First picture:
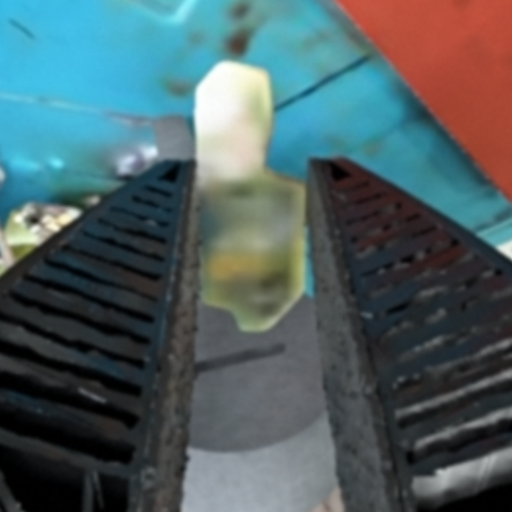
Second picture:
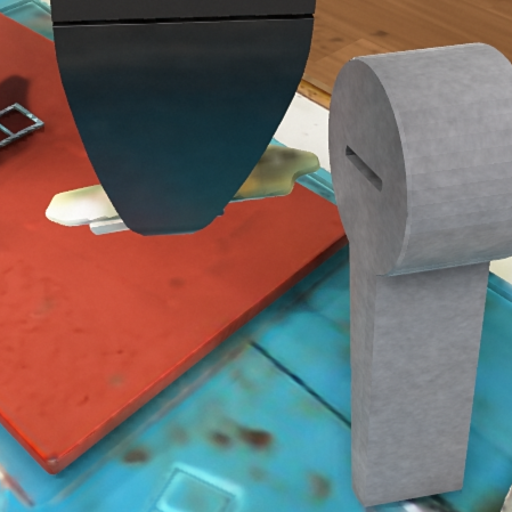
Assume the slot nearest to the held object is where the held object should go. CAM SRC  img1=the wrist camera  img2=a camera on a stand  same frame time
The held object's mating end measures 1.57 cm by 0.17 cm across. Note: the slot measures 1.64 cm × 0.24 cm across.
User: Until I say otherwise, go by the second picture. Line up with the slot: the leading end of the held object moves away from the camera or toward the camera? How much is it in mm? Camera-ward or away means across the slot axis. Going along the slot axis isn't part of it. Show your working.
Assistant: The second picture: leading end at [319, 159], slot at [363, 167]
The first picture: leading end at [259, 329], slot at [235, 358]
Let g be the gap along the axis, d the offset away from the second picture's camera, and s the offset downward in the second picture
s ≈ -2.4 mm
In the second picture it looks 6.8 mm out along the axis: 0.94 g + 0.33 d = 6.8
In the first picture it looks 4.4 mm across the axis (right is positive): 0.88 d - 0.48 s = 4.4
Solving: g = 5.9 mm, d = 3.7 mm
So: Toward, 3.7 mm
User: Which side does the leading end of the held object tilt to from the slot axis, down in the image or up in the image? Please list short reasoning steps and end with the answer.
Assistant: Leading end at [319, 159]
30 mm back along its center line: [141, 199]
If it were straight, that would be at [139, 182]
The difference has a component of 17.3 px down in the image
At about 6.2 px/mm, that's 17.3 / 6.2 = 2.8 mm
Its back end leans asin(2.8 / 30) = 5° that way, so its leading end points up in the image
So: Up
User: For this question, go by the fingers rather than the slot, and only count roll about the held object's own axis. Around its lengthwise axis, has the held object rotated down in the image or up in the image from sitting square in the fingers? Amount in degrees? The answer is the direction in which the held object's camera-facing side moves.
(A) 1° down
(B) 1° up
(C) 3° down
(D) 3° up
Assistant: D
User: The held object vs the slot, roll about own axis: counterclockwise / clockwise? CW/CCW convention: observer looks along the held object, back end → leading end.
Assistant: Clockwise
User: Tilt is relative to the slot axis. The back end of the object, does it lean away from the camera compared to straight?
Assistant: Yes
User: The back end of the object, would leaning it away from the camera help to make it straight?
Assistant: No
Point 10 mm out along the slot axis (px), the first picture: [227, 315]
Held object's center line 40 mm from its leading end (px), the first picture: [222, 100]
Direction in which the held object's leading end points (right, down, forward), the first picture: [0.15, 0.80, 0.58]
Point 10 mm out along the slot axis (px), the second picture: [303, 175]
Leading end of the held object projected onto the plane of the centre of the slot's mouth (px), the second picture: [353, 154]
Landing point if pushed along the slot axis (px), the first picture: [263, 355]
